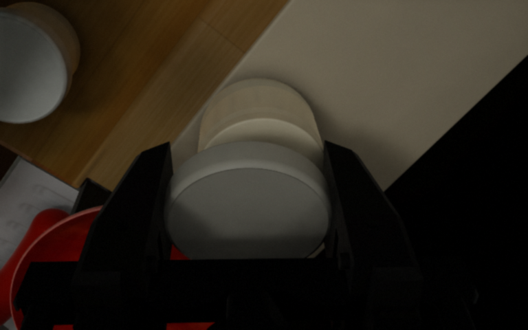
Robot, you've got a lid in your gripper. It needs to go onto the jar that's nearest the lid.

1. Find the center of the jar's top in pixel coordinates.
[262, 180]

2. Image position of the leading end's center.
[248, 201]

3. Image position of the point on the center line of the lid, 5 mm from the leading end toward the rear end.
[248, 215]

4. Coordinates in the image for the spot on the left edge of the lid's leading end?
[166, 205]

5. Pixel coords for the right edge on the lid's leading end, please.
[329, 198]

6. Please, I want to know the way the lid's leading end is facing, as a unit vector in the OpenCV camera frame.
[-0.03, -0.68, 0.73]

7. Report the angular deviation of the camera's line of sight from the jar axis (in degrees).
30

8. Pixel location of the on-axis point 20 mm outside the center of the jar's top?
[265, 218]

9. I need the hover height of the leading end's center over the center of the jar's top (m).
0.0109

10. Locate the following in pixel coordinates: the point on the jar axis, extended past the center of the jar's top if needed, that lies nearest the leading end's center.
[264, 199]

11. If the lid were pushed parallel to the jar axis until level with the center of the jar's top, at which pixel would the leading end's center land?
[247, 181]

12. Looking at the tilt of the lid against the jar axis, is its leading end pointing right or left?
right

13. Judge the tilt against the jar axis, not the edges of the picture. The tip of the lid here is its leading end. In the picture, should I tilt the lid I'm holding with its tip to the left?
Yes

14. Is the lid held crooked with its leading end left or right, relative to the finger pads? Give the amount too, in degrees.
0°

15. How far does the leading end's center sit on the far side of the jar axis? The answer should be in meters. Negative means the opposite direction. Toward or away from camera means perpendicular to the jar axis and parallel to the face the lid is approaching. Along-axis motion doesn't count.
+0.0003

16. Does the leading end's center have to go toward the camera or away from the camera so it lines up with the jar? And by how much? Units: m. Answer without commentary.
0.0003 m toward

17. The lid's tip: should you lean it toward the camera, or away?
away

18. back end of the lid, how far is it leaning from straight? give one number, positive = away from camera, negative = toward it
+15°

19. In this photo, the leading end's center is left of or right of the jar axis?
left

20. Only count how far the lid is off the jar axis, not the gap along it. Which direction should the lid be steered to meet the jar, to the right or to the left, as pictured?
It should be steered to the right.
